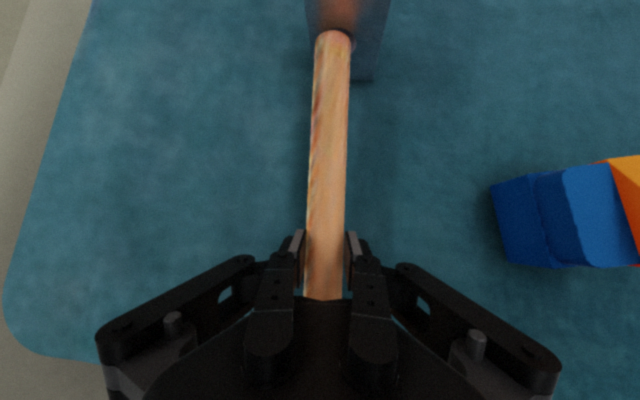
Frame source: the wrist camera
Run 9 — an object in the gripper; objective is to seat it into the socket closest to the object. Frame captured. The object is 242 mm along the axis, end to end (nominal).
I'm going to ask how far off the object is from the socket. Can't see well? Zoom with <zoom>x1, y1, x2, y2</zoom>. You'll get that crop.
<zoom>270, 0, 490, 220</zoom>
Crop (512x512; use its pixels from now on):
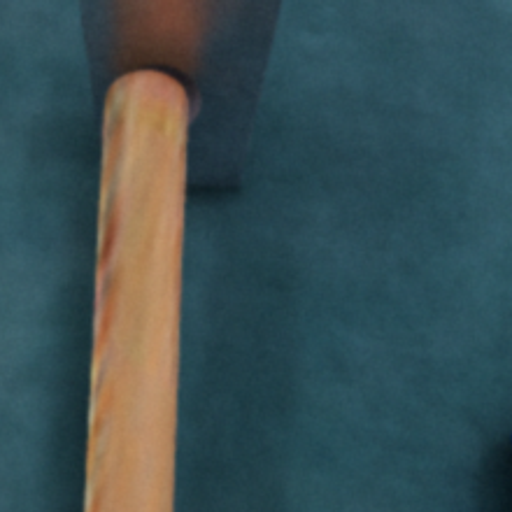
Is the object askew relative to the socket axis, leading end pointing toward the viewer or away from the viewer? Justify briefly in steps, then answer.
If it were straight, the object would be seen about 47° from end-on
It's seen about 51° from end-on
Its tail end leans 51 - 47 = 4° away from the viewer, so its leading end points toward the viewer
Answer: toward
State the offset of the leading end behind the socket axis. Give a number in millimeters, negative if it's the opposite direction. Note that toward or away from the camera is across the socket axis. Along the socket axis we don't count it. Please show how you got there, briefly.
Leading end at (146, 100), socket at (158, 102)
Gap along the axis ≈ 6.1 mm
Pushed straight in, it lands at (148, 83)
Its miss has a component of 17.0 px toward the viewer
Scale that way ≈ 2.58 px/mm
Offset = 17.0 / 2.58 = 6.6 mm
Answer: -6.6
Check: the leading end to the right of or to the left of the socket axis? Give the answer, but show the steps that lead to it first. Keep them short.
Leading end at (146, 100), socket at (158, 102)
Gap along the axis ≈ 6.1 mm
Pushed straight in, it lands at (148, 83)
Its miss has a component of 12.4 px to the left
Scale that way ≈ 3.09 px/mm
Offset = 12.4 / 3.09 = 4.0 mm
Answer: left
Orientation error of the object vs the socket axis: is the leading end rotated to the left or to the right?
left
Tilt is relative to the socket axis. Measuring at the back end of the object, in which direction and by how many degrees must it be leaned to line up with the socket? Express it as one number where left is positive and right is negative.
+4°
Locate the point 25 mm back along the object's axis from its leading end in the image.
(143, 176)
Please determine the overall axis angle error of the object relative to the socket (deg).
6
